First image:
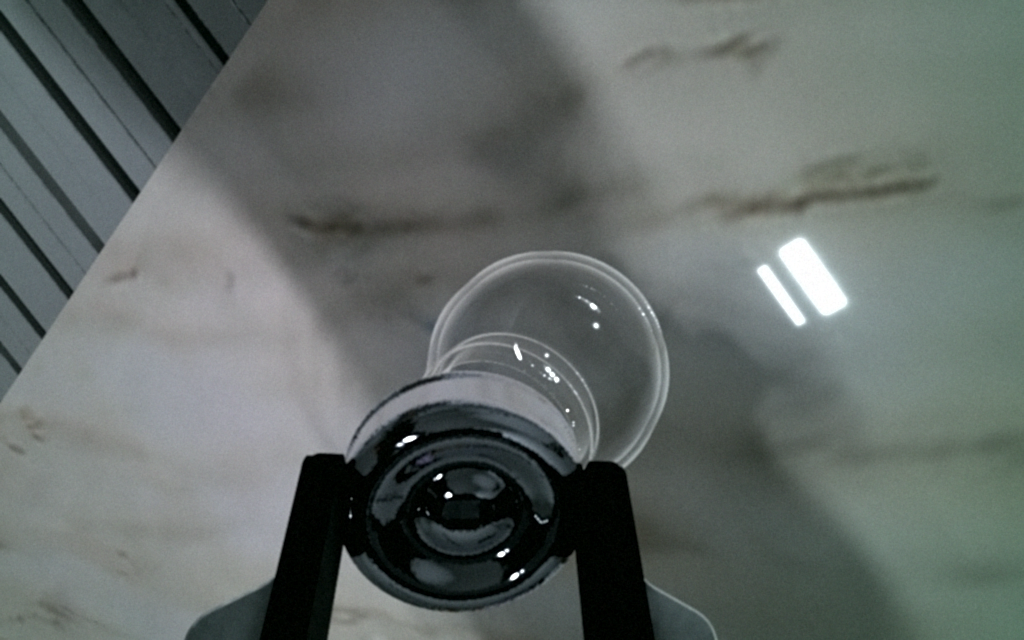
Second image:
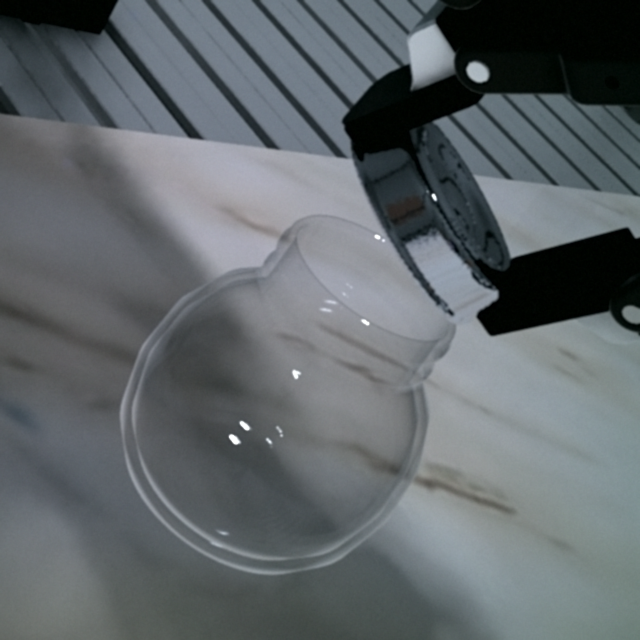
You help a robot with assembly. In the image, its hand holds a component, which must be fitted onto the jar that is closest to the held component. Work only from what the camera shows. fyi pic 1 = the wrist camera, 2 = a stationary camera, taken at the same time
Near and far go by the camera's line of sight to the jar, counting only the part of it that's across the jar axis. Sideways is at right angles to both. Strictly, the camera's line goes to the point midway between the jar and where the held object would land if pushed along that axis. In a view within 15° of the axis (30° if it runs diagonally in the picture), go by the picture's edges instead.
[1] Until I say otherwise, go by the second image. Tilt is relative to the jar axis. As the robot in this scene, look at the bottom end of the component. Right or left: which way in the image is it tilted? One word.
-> left

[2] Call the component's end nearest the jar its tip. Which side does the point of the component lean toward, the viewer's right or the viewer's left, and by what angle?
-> The viewer's left, 24°
